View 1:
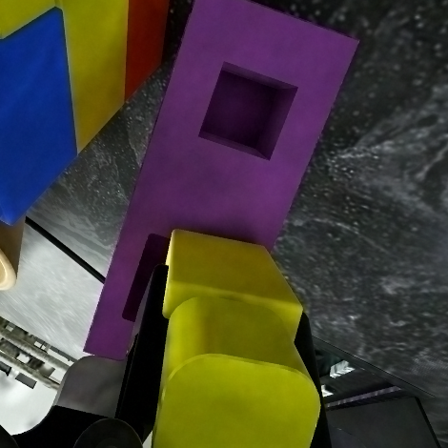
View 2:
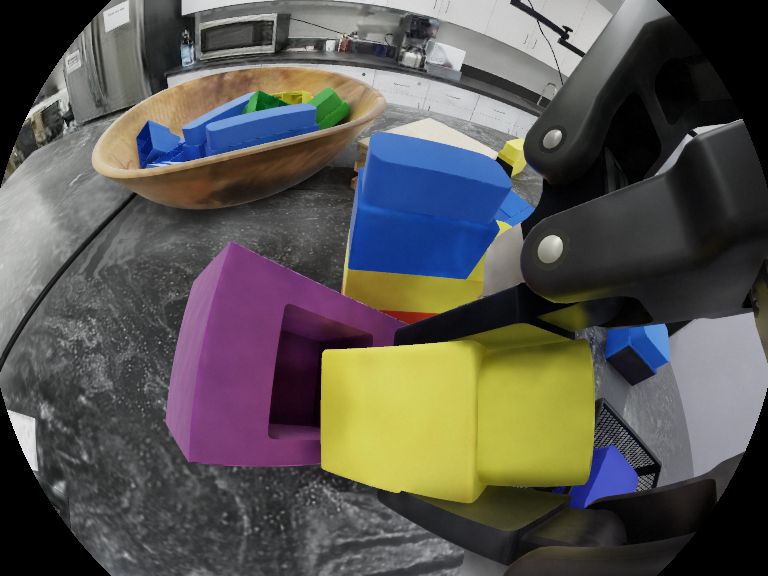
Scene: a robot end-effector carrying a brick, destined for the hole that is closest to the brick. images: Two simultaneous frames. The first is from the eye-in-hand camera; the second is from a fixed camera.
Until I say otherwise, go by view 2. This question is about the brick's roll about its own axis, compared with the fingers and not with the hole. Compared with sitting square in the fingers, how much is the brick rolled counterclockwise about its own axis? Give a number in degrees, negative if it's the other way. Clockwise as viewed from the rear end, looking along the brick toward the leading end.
9
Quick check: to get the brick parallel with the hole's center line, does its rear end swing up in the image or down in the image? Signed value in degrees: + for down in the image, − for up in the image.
-1
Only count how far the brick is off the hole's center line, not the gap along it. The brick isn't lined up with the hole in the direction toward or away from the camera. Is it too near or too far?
Too far
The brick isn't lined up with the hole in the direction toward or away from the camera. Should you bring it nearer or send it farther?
Nearer
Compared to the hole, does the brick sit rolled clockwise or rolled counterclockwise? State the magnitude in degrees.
7 degrees counterclockwise
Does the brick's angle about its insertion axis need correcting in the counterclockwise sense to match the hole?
No.
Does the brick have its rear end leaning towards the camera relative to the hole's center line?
no
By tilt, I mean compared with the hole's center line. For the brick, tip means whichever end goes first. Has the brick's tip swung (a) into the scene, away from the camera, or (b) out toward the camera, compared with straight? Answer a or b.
b
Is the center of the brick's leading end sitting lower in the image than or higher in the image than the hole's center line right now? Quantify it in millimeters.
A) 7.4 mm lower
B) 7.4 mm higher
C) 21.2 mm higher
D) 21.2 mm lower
A
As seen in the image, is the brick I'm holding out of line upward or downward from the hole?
downward
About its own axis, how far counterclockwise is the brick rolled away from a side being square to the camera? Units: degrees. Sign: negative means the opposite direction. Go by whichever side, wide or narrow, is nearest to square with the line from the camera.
10
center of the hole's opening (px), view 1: (181, 291)
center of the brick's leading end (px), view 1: (209, 281)
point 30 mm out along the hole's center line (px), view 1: (177, 349)
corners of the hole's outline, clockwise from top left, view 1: (149, 232), (244, 263), (211, 346), (120, 317)
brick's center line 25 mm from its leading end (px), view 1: (217, 324)
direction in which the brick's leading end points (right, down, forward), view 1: [-0.01, -0.16, 0.99]
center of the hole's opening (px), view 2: (328, 379)
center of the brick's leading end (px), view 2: (362, 407)
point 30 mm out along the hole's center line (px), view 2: (422, 379)
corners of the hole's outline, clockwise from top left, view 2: (285, 301), (373, 334), (366, 438), (267, 438)
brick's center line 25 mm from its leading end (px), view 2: (443, 413)
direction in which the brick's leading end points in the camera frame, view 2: [-0.81, 0.18, 0.56]
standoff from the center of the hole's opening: 4.7 mm
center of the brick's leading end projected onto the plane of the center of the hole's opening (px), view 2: (350, 406)
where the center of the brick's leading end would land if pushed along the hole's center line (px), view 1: (209, 274)
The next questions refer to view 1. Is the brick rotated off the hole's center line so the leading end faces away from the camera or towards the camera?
away
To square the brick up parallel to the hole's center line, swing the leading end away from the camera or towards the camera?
towards
